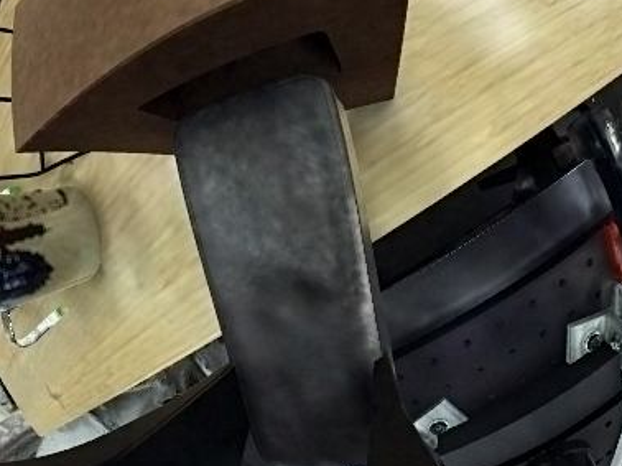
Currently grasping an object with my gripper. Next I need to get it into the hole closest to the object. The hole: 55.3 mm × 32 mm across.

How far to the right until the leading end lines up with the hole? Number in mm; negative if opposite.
-2.8
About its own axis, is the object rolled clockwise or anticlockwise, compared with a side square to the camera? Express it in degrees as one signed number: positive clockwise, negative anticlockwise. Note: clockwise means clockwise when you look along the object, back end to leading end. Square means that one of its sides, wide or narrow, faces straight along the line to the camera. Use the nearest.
-18
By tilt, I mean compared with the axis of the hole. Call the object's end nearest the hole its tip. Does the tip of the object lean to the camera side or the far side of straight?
It leans to the far side, by 3°.
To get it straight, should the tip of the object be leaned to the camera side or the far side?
Lean it 3° to the camera side.
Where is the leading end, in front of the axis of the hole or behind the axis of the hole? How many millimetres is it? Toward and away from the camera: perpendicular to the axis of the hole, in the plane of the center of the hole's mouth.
15.1 mm behind
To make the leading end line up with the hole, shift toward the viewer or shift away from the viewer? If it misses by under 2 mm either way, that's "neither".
toward
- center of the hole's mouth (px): (240, 84)
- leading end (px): (255, 103)
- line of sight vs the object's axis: 68°
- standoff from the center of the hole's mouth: 1.6 mm
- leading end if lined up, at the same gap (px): (241, 89)
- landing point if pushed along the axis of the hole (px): (253, 98)
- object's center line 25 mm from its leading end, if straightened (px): (273, 175)
